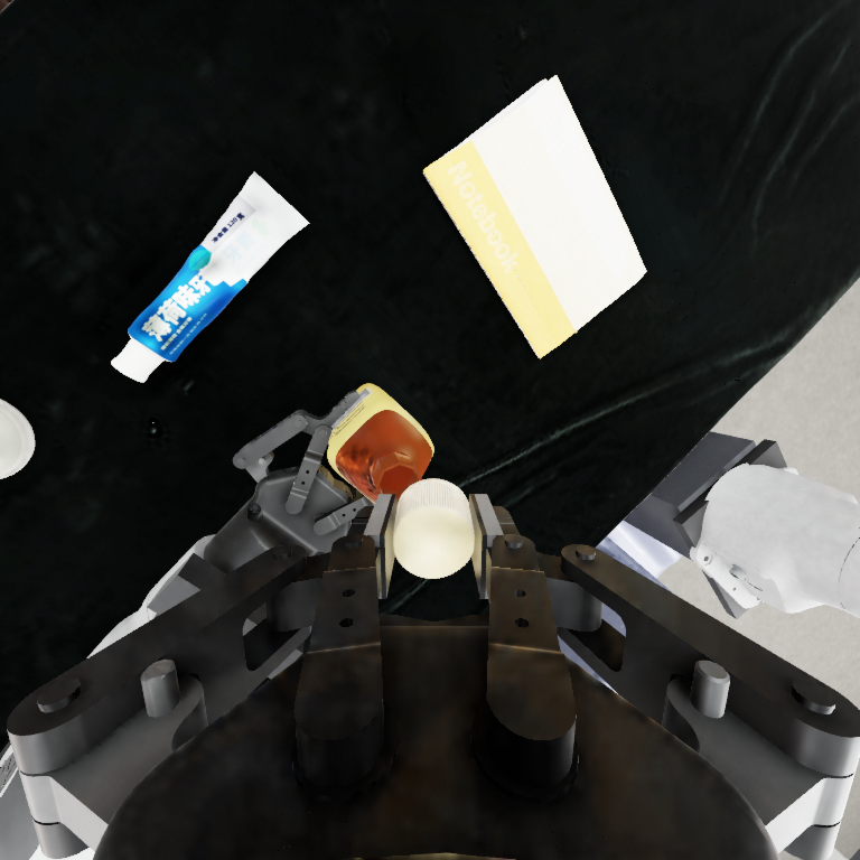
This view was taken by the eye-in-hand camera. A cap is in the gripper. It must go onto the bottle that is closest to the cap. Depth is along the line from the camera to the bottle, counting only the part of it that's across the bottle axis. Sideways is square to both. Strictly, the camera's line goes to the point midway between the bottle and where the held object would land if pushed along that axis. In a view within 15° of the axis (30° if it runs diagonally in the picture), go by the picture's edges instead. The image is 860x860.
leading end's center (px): (433, 512)
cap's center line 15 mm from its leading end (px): (434, 530)
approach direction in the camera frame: [-0.23, -0.19, 0.95]
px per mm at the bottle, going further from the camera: 1.8
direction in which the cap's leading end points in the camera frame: [0.01, -0.25, 0.97]
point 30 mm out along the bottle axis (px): (411, 508)
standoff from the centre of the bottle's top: 37 mm
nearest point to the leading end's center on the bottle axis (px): (414, 515)
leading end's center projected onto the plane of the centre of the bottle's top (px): (416, 483)
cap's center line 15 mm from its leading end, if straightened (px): (443, 527)

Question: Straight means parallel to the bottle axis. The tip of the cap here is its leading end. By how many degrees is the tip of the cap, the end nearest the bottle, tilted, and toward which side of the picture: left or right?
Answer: 14° to the right

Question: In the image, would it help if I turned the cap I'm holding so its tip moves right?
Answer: No

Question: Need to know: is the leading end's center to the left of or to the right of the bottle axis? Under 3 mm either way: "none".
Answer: right

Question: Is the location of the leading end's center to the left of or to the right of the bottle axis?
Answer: right
